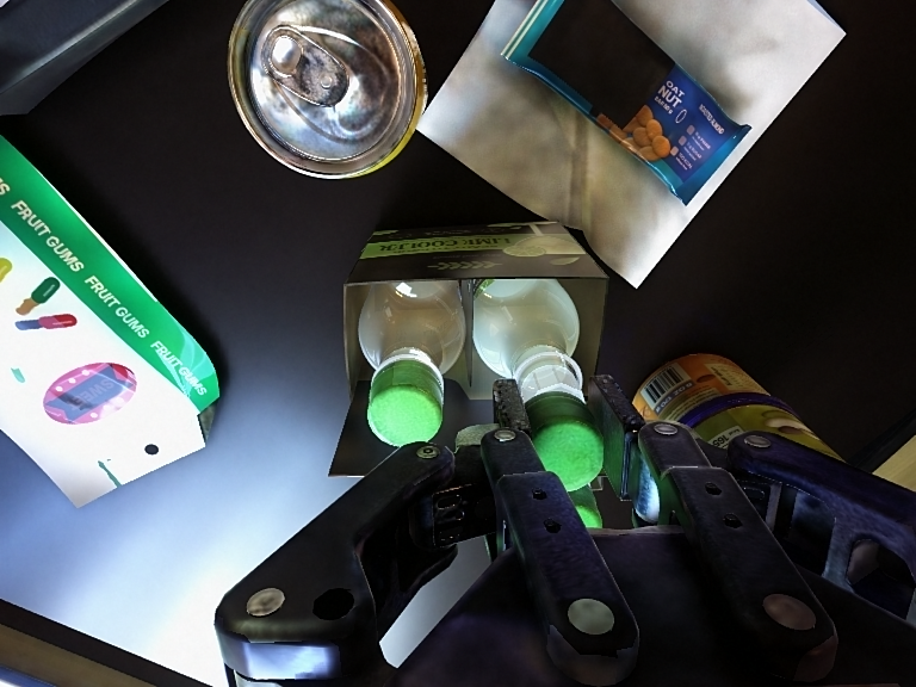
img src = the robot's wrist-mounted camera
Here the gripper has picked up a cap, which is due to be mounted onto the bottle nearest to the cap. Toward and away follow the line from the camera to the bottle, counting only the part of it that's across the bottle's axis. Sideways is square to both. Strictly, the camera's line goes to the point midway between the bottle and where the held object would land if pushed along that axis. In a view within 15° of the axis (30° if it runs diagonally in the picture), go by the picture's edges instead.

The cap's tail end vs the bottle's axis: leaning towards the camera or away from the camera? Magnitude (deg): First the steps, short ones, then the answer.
Leading end at [552, 428]
10 mm back along its center line: [558, 443]
If it were straight, that would be at [559, 447]
The difference has a component of 3.3 px towards the camera
At about 2.72 px/mm, that's 3.3 / 2.72 = 1.2 mm
Its tail end leans asin(1.2 / 10) = 7° that way, so its leading end points away from the camera
Answer: Towards, 7°

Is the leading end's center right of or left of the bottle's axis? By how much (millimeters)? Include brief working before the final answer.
Leading end at [552, 428], bottle at [556, 409]
Gap along the axis ≈ 13.0 mm
Pushed straight on, it lands at [545, 406]
Its miss has a component of 10.1 px left
Scale that way ≈ 2.97 px/mm
Offset = 10.1 / 2.97 = 3.4 mm
Answer: Left, 3.4 mm

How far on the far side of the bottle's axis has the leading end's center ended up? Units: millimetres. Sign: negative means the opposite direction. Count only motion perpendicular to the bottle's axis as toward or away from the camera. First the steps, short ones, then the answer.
Leading end at [552, 428], bottle at [556, 409]
Gap along the axis ≈ 13.0 mm
Pushed straight on, it lands at [545, 406]
Its miss has a component of 6.5 px towards the camera
Scale that way ≈ 2.49 px/mm
Offset = 6.5 / 2.49 = 2.6 mm
Answer: -2.6
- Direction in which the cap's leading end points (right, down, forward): [-0.01, -0.31, 0.95]
